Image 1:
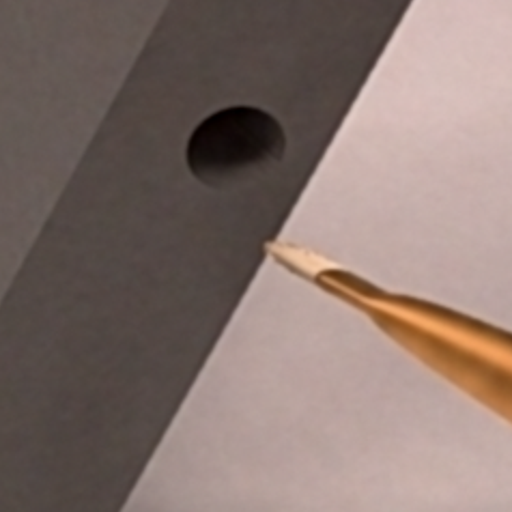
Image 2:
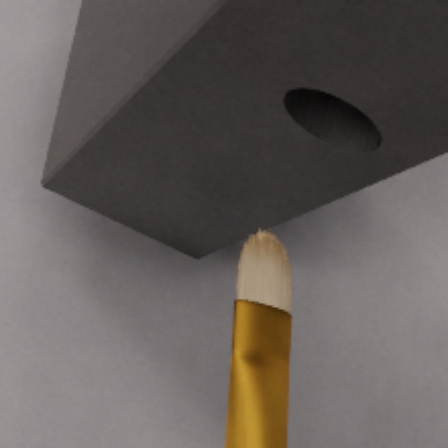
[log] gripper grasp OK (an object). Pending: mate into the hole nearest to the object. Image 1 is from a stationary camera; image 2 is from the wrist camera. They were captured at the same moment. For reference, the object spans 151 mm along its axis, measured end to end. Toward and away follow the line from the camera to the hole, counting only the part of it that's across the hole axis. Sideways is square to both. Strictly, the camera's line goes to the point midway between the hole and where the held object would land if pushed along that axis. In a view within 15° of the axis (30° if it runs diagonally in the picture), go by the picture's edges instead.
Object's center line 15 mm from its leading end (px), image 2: (260, 372)
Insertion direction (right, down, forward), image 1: [-0.56, -0.53, 0.64]
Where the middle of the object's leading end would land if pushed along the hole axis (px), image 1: (198, 178)
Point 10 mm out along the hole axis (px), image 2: (306, 221)
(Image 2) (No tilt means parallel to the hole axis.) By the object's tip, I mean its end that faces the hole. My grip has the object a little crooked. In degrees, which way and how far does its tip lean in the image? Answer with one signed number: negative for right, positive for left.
12°
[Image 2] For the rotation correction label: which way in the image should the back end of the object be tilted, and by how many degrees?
Left, 12°
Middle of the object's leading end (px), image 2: (268, 229)
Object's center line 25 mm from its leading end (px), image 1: (485, 361)
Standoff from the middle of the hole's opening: 11 mm
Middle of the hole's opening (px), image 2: (333, 121)
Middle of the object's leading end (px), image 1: (269, 244)
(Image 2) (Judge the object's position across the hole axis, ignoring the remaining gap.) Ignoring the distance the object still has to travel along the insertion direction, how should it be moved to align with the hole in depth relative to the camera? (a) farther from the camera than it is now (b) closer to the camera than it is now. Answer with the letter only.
b
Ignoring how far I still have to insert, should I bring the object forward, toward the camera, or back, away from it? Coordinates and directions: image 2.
I should bring it forward.
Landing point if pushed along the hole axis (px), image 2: (296, 121)
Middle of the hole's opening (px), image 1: (236, 148)
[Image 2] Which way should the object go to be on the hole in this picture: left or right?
right
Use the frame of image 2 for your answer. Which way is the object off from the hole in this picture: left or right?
left
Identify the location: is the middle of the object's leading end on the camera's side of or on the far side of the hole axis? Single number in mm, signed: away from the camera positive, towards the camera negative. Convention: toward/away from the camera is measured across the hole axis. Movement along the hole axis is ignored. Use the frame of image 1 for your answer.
-1
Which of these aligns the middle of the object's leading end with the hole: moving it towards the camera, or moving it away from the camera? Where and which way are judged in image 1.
Away
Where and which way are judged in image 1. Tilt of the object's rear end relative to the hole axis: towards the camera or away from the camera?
Away
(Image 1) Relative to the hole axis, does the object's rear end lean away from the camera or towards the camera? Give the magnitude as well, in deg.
Away, 5 deg
